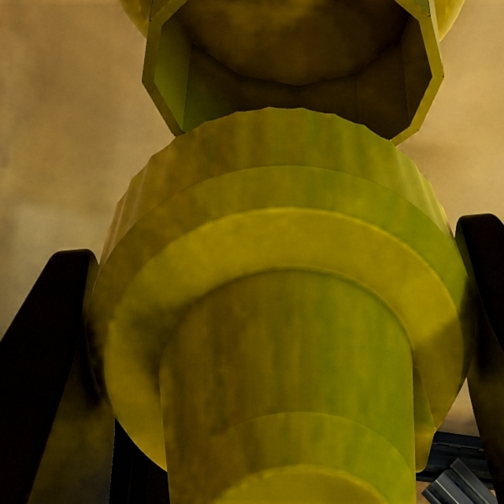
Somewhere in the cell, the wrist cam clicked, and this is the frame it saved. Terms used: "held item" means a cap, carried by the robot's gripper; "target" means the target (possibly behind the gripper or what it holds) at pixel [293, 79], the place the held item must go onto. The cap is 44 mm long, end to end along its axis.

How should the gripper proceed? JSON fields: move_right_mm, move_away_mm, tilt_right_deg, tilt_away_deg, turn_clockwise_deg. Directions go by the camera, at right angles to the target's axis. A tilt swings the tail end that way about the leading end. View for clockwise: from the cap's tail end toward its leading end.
{"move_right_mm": 1.2, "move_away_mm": -15.4, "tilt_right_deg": -2, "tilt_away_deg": 24, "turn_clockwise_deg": 0}
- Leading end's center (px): (280, 269)
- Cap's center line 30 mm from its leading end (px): (290, 431)
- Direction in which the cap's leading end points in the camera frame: [-0.08, -0.47, 0.88]
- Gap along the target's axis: 17 mm
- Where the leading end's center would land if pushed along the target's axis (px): (282, 168)
